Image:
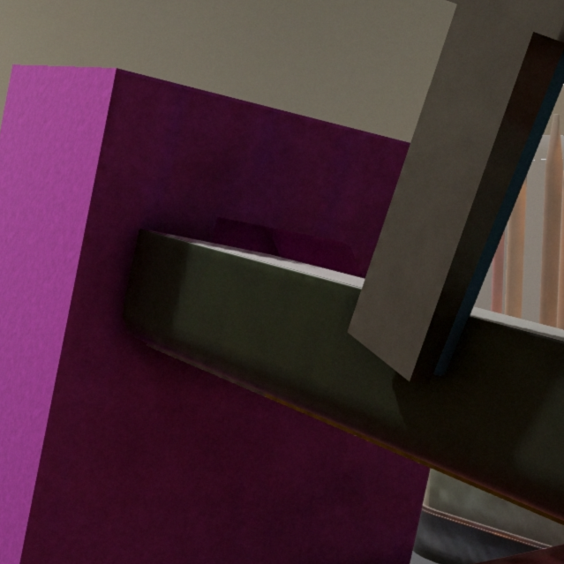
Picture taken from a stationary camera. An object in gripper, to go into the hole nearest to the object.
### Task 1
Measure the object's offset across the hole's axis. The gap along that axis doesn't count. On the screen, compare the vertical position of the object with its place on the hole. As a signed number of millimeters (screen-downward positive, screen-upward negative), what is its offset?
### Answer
+6.8 mm
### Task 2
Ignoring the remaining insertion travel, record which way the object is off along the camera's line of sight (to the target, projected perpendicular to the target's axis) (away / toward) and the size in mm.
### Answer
Toward, 18.2 mm
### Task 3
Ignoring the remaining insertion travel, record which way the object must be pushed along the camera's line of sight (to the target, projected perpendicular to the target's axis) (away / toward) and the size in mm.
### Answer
Away, 18.2 mm
